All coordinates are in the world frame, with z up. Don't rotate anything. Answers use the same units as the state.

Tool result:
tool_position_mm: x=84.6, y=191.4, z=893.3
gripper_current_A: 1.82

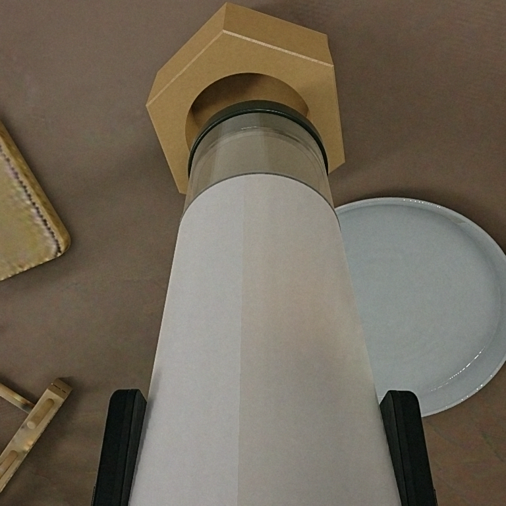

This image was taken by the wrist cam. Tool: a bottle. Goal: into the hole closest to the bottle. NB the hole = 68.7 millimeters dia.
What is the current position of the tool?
x=84.6, y=191.4, z=893.3
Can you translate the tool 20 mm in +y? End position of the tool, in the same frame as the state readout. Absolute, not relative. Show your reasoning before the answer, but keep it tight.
Now at x=84.6, y=191.4, z=893.3
Move by x=0.0, y=20.0, z=0.0
x: 84.6 + 0.0 = 84.6
y: 191.4 + 20.0 = 211.4
z: 893.3 + 0.0 = 893.3
Final answer: x=84.6, y=211.4, z=893.3
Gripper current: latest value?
1.82 A
